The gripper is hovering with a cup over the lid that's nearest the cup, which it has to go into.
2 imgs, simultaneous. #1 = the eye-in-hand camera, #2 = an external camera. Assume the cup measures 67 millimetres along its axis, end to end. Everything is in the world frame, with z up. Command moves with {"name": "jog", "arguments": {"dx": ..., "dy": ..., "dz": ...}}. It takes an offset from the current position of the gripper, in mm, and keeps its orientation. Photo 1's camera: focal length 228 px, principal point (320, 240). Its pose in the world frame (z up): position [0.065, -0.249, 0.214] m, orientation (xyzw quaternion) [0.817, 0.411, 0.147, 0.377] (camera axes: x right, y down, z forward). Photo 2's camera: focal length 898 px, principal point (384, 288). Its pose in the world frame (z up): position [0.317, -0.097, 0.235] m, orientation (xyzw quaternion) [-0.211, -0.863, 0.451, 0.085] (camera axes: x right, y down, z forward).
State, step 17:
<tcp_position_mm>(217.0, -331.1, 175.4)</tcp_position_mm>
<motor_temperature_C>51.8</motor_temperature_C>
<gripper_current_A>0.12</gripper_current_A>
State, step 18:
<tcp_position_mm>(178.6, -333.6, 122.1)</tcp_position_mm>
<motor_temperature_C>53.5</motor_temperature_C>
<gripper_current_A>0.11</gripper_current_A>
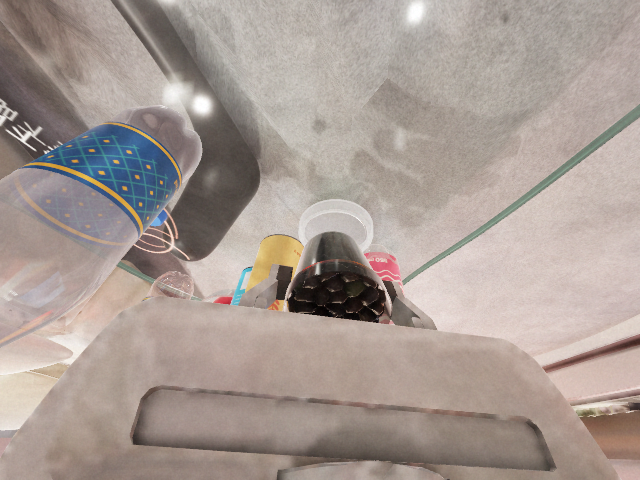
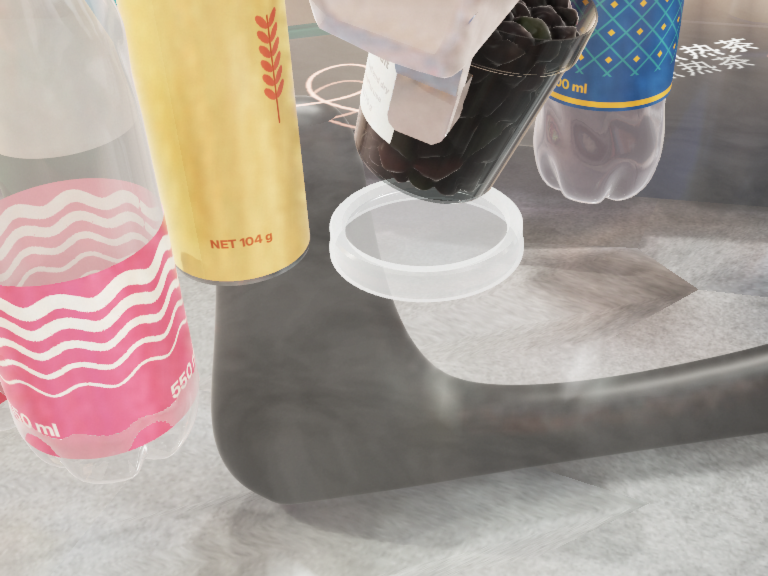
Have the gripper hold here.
{"name": "jog", "arguments": {"dx": 0.0, "dy": 0.0, "dz": 0.0}}
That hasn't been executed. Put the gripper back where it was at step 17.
{"name": "jog", "arguments": {"dx": 38.4, "dy": 2.5, "dz": 53.3}}
